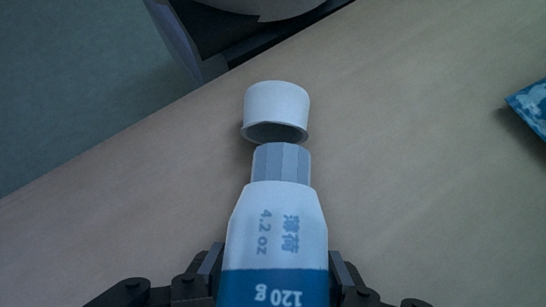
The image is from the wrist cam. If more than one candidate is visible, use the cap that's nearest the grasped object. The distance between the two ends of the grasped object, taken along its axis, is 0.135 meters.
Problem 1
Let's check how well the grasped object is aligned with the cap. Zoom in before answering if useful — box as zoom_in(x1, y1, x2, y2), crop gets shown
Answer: zoom_in(140, 27, 420, 307)
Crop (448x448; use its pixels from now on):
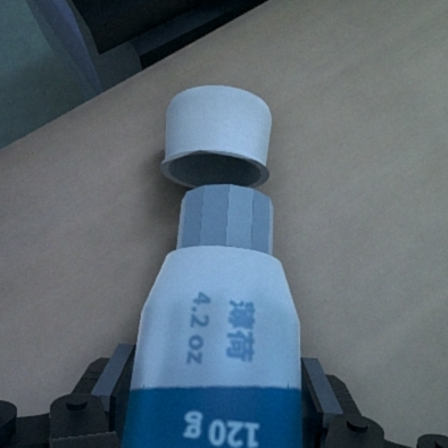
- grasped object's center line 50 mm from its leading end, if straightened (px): [217, 349]
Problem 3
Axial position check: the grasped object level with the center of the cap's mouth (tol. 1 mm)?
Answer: no
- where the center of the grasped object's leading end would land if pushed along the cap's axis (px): [229, 173]
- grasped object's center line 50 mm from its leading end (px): [218, 348]
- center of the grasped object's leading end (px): [227, 203]
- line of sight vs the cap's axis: 68°
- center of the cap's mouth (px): [214, 172]
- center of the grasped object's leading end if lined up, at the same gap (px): [212, 203]
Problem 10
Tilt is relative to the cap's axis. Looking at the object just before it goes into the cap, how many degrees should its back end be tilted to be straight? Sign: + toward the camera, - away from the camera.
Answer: -6°
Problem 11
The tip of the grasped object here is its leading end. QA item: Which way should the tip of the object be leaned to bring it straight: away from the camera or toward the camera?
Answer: The tip should be leaned 6° toward the camera.
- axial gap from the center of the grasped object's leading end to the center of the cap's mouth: 12 mm
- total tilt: 6°
